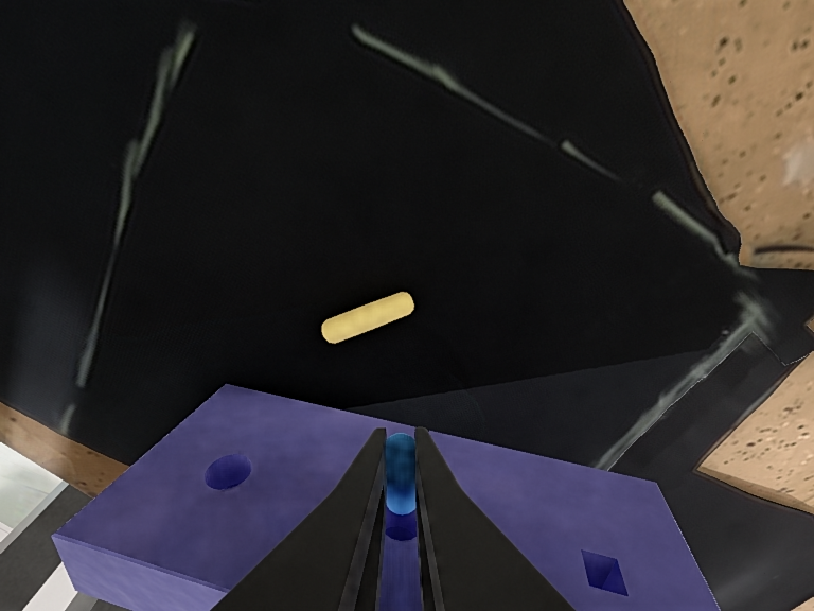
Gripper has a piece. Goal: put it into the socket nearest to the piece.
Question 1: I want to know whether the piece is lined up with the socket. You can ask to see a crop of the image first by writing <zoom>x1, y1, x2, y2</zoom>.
<zoom>280, 400, 470, 590</zoom>
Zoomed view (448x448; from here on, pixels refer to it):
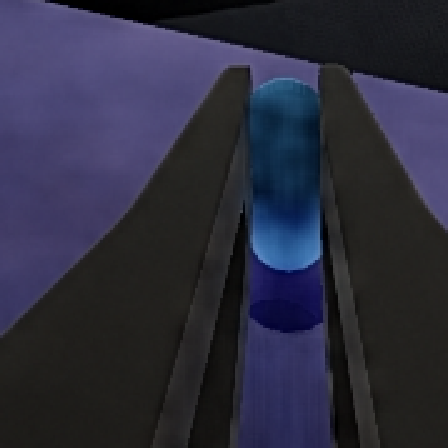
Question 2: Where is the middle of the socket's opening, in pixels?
(287, 277)
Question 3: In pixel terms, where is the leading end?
(290, 244)
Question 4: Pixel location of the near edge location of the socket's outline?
(279, 332)
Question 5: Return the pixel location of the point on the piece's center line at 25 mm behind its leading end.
(283, 98)
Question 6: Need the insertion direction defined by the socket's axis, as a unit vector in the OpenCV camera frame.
[-0.10, 0.91, 0.40]
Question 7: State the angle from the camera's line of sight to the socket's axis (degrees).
36.4°
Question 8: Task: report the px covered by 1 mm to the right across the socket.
7.3
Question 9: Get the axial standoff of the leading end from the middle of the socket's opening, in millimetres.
10.3 mm
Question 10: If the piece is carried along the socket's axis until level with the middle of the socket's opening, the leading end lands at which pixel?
(282, 297)
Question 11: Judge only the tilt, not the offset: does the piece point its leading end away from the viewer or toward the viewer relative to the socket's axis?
Away
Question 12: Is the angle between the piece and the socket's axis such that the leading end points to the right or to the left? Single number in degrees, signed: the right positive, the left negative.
7.1
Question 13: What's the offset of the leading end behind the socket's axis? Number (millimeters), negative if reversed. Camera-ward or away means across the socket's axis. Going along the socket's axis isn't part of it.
-3.0
